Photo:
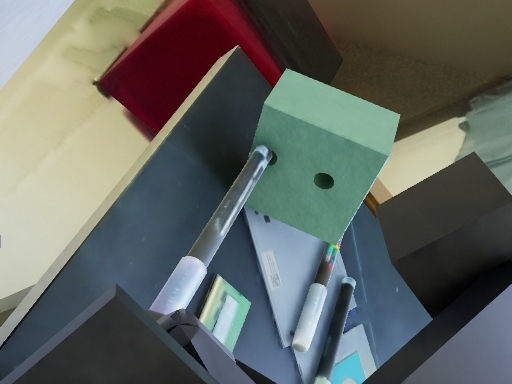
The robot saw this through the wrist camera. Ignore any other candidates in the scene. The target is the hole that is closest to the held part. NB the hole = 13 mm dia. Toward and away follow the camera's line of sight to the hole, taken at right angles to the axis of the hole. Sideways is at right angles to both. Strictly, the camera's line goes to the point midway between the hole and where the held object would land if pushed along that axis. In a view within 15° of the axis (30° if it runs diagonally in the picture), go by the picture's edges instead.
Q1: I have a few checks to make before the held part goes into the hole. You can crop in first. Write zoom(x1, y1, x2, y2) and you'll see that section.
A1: zoom(220, 100, 320, 200)
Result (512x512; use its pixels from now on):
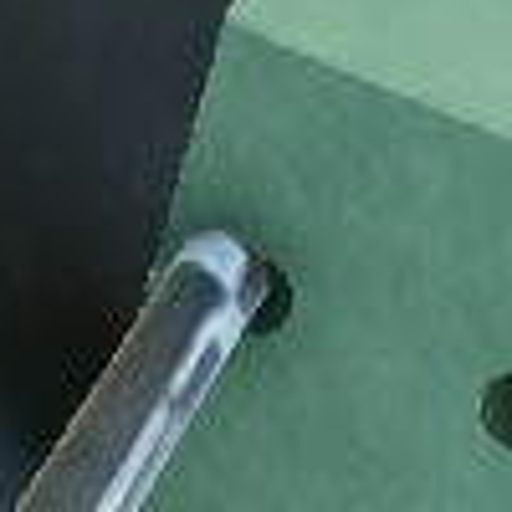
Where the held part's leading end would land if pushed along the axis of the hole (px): (233, 252)
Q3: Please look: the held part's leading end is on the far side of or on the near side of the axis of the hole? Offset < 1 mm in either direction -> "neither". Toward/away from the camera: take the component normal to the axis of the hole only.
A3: Near side
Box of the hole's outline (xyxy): [192, 247, 293, 335]
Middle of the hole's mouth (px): (242, 292)
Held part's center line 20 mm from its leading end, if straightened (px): (165, 373)
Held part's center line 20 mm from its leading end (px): (165, 365)
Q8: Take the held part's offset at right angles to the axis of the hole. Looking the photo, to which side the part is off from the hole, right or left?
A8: Left
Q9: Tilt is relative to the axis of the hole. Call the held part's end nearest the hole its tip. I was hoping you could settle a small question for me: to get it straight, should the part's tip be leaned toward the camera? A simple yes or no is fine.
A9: Yes
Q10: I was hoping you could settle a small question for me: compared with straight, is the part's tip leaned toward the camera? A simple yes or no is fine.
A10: No
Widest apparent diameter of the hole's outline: 109 px
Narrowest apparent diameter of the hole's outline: 80 px
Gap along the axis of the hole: 3.1 mm
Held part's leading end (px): (225, 268)
